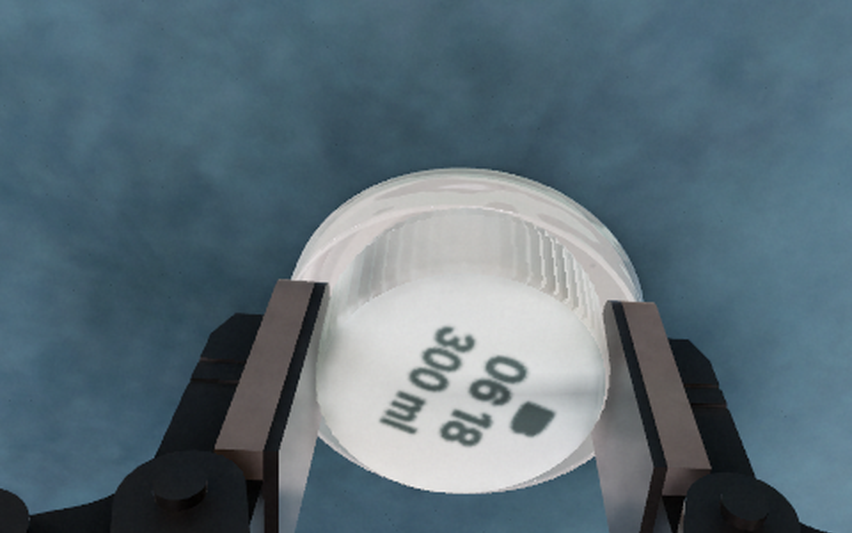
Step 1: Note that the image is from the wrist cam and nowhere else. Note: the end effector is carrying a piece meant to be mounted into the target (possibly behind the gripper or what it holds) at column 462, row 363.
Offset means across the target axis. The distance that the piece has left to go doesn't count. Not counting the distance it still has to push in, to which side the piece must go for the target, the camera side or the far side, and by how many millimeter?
To the far side, 11.5 mm.

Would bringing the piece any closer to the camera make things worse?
Yes

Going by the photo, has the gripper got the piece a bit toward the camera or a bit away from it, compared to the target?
A bit toward the camera, 11.5 mm.

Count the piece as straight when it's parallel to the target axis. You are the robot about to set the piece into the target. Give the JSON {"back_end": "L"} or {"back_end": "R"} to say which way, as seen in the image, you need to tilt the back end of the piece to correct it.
{"back_end": "L"}

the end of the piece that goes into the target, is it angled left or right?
left
